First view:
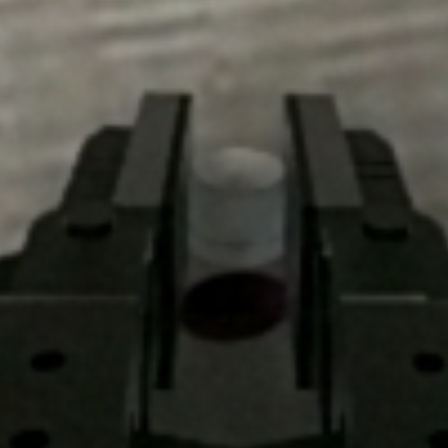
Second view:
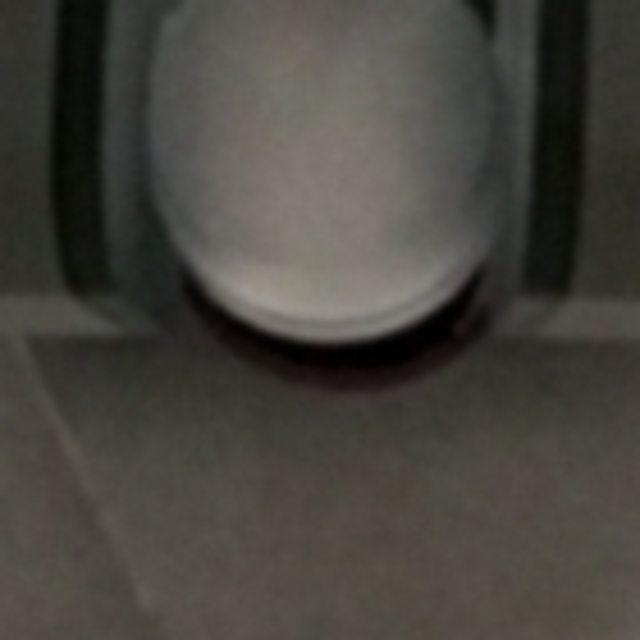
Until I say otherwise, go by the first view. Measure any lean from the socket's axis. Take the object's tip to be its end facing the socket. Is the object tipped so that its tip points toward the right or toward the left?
Its tip points toward the left.

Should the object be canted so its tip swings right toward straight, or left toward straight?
Right

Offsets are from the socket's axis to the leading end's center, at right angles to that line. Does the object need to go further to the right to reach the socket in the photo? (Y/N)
N

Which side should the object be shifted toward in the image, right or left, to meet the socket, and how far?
Left, 1.7 mm
